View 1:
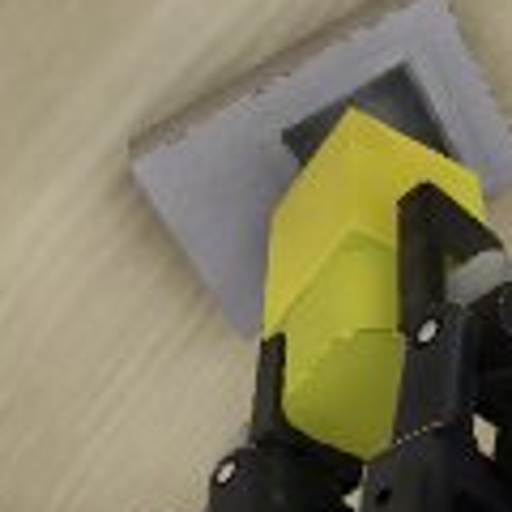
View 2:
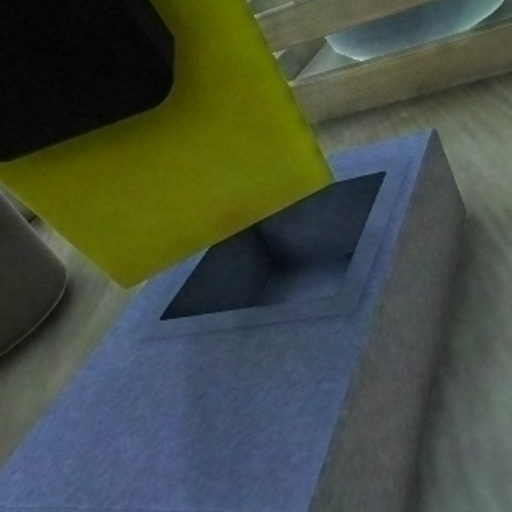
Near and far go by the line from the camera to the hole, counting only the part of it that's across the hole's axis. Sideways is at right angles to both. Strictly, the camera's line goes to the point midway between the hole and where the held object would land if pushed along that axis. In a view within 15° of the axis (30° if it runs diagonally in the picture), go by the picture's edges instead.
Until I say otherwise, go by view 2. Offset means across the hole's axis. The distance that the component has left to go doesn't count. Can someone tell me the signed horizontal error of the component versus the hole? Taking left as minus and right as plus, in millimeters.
-3.5 mm
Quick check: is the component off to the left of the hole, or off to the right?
It's off to the left.
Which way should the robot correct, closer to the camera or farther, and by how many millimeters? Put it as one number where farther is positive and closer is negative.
+3.9 mm
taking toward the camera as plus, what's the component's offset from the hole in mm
+3.9 mm
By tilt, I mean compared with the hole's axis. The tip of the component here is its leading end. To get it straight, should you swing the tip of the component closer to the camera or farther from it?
closer
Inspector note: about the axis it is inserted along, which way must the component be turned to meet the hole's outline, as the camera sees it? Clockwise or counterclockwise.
clockwise
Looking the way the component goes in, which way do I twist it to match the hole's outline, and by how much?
Clockwise, 31°
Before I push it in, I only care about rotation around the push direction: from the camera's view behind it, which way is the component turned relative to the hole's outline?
Counterclockwise
